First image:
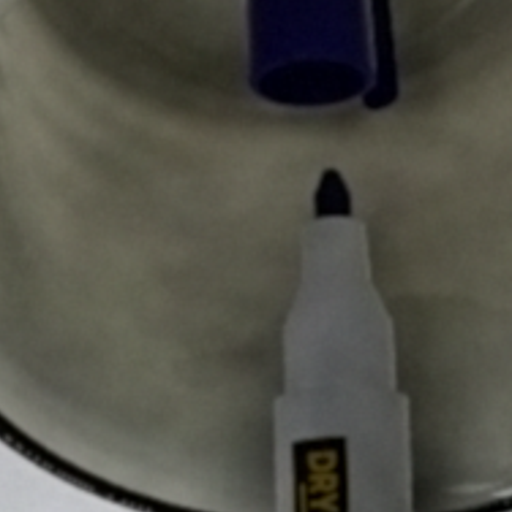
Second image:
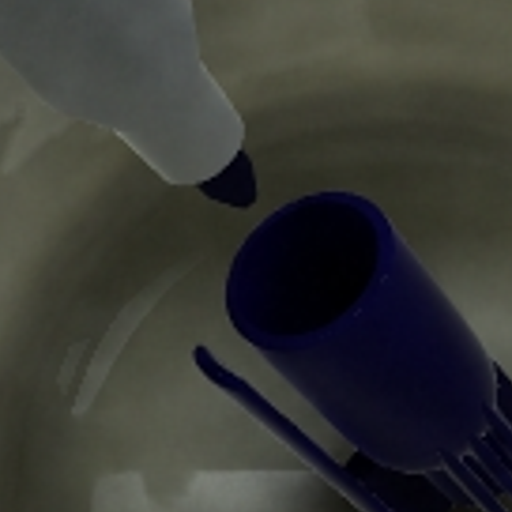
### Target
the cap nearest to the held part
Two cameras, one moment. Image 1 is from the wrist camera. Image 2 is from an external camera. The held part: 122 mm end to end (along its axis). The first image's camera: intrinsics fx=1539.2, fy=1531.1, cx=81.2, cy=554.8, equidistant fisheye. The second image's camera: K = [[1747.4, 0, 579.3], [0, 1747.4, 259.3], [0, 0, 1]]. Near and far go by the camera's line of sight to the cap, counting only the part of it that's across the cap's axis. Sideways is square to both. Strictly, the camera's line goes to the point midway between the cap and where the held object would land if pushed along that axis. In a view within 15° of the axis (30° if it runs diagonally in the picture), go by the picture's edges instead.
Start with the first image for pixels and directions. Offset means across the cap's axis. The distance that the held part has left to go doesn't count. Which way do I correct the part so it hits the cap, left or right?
left

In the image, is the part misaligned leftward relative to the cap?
No

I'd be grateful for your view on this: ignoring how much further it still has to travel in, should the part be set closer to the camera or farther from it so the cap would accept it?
farther
